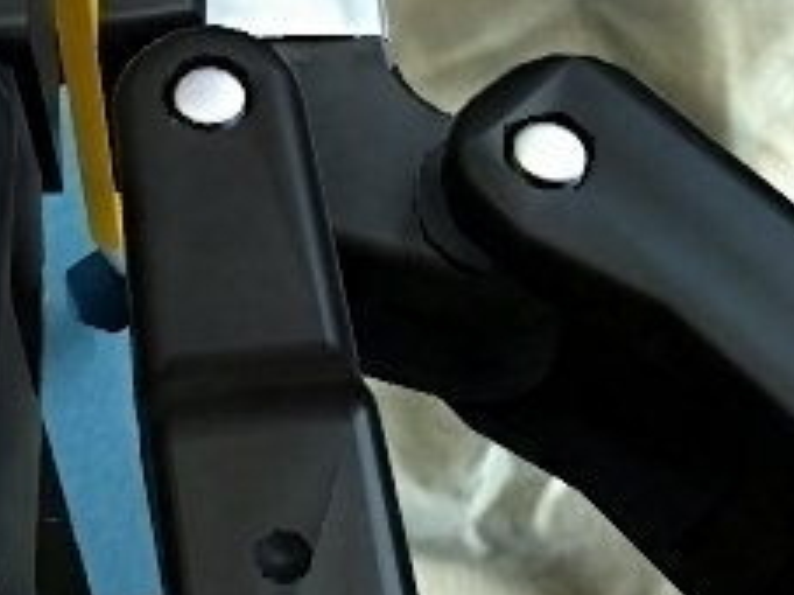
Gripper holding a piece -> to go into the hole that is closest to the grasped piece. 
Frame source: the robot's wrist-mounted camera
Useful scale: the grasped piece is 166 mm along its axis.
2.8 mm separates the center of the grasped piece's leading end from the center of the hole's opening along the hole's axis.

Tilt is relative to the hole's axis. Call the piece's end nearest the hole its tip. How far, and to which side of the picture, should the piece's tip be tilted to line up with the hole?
4° to the right

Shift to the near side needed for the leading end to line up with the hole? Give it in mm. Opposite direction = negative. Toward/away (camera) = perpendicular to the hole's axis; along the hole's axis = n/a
-0.6
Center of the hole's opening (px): [110, 288]
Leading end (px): [125, 277]
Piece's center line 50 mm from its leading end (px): [96, 41]
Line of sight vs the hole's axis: 28°
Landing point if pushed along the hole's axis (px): [128, 287]
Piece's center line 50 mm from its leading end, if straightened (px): [64, 43]
